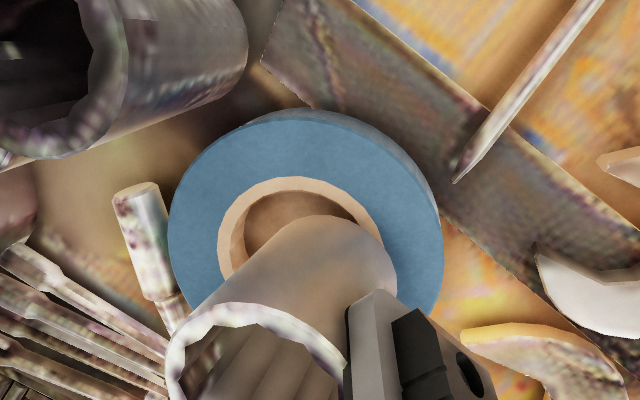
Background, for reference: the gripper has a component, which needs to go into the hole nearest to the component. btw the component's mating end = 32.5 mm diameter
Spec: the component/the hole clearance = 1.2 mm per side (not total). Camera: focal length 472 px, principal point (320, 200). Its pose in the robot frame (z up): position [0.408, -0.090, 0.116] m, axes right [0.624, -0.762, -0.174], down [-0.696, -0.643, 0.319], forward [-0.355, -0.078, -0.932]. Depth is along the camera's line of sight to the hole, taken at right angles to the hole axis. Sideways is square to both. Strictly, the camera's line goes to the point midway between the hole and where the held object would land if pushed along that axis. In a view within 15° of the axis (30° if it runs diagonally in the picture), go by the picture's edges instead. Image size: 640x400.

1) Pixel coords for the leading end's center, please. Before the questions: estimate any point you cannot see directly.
(327, 279)
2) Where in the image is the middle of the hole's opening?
(298, 259)
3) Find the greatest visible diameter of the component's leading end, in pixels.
140
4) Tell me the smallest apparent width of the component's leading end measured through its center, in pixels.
118
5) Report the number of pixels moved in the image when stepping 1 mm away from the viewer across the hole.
3.7
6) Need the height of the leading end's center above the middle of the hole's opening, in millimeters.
3.8
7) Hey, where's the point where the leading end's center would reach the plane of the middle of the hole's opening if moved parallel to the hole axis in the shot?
(330, 272)
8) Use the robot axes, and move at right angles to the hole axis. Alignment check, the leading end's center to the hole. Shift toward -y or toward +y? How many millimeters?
7.7 mm +y
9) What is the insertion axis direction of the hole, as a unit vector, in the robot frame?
[0.00, 0.00, -1.00]
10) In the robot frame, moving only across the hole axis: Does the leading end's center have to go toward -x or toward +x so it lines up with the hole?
-x
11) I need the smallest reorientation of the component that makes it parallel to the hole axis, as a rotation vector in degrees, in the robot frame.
[5, 4, 0]
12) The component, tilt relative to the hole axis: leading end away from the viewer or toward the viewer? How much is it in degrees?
2.6° toward
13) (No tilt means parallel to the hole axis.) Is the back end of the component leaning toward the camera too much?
No
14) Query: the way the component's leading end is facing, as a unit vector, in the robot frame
[0.08, -0.08, -0.99]
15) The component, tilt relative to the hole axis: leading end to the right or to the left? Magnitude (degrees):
5.9° right
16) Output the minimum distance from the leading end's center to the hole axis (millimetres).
8.2
